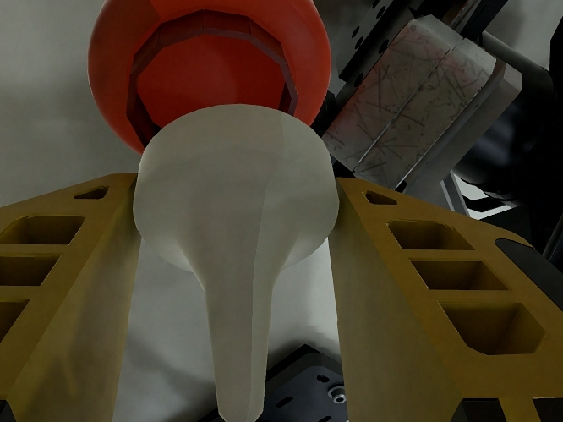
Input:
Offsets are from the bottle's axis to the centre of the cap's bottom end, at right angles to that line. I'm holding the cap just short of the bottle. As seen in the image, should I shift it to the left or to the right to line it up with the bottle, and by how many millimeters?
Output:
To the left, 4.2 mm
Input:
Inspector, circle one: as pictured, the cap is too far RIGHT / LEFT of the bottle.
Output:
Right
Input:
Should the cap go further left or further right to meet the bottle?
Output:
left
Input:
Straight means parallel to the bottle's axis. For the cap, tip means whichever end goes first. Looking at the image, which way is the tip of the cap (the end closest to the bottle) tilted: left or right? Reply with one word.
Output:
right
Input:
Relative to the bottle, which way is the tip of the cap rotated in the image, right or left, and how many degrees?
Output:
Right, 2 degrees
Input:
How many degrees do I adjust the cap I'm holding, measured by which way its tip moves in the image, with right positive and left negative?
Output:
-2°
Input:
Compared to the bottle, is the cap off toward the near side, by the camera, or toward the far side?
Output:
Toward the far side, 15.2 mm.
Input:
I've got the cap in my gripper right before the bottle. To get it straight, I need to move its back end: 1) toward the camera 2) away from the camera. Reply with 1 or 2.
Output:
1
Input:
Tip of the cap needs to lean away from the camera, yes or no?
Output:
Yes
